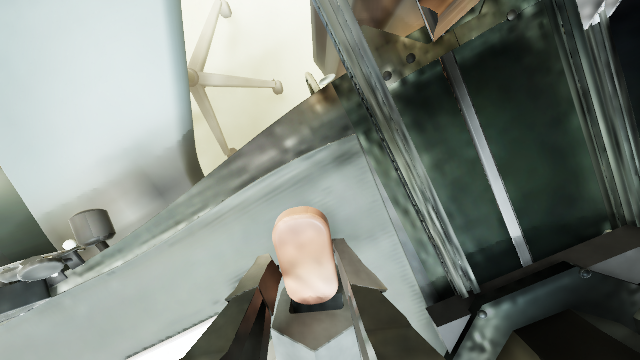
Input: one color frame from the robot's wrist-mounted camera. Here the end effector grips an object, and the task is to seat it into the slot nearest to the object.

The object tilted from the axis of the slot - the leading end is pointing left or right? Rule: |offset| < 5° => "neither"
neither
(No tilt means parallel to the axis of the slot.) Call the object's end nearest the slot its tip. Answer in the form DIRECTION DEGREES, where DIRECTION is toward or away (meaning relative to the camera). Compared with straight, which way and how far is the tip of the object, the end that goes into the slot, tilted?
away 8
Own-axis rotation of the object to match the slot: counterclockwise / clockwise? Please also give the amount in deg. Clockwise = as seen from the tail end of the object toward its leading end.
clockwise, 2°
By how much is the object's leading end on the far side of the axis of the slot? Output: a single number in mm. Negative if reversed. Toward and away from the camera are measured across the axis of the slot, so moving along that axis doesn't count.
0.4
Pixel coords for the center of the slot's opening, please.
(316, 303)
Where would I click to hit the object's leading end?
(315, 298)
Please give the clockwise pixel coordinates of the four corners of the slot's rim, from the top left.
(291, 297), (342, 293), (344, 309), (288, 314)
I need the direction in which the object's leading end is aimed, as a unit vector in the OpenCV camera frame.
[0.15, 0.93, 0.33]
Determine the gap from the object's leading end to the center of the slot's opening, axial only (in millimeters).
3.5 mm
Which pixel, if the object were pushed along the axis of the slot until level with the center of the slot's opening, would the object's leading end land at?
(316, 302)
